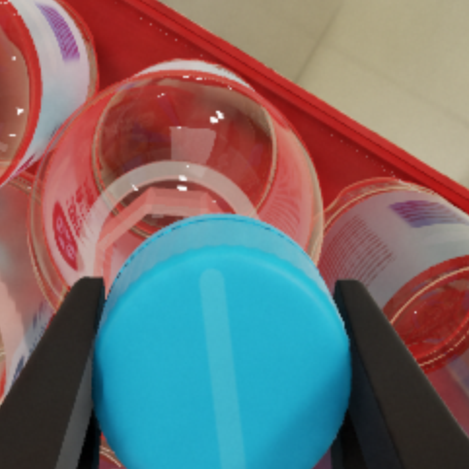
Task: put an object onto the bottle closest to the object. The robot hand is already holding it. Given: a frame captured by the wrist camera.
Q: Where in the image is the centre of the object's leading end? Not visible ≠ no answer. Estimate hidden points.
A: (218, 328)

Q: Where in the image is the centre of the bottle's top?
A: (169, 281)

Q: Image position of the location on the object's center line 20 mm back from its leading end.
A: (223, 379)

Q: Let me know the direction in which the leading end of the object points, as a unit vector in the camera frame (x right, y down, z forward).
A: [-0.08, 0.01, 1.00]

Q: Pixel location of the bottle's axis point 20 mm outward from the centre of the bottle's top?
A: (164, 317)

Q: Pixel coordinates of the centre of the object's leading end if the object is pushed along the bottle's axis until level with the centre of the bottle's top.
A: (215, 287)

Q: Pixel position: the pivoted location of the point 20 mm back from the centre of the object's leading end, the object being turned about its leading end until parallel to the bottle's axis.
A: (221, 380)

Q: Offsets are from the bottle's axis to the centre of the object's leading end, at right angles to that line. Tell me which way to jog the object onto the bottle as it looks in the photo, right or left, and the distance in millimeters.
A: Left, 6.9 millimeters

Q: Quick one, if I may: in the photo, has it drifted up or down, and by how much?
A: Down, 1.0 mm

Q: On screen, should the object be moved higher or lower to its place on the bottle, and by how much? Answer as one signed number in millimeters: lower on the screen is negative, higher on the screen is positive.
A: +1.0 mm

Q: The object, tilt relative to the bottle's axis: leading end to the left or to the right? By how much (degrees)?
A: 0°
